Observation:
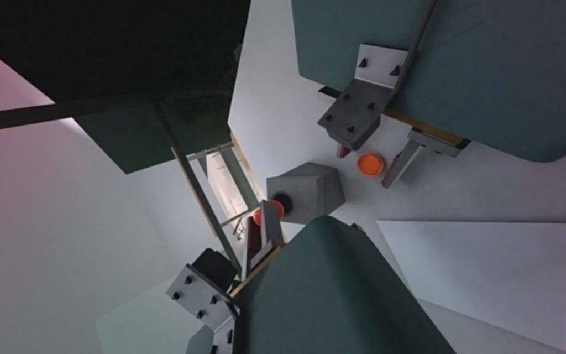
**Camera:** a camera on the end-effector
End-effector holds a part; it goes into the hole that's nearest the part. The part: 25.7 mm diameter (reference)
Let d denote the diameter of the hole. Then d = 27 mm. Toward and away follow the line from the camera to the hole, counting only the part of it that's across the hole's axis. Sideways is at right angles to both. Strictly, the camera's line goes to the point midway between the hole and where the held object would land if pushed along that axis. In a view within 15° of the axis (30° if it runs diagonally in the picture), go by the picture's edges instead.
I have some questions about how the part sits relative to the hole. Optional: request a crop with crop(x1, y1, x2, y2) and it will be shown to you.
crop(220, 160, 320, 260)
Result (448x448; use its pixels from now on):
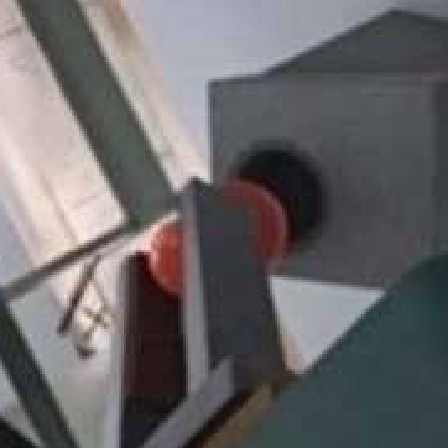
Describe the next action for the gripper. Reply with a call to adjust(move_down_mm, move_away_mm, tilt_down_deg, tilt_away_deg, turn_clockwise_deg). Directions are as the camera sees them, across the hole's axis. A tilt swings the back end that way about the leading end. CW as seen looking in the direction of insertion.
adjust(-3.3, -6.1, 0, 0, 0)
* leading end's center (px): (250, 224)
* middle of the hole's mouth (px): (276, 197)
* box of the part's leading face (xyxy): [215, 183, 286, 264]
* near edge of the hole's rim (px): (315, 177)
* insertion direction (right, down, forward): [0.44, -0.07, 0.90]
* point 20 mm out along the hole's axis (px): (241, 214)
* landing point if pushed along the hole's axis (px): (264, 216)
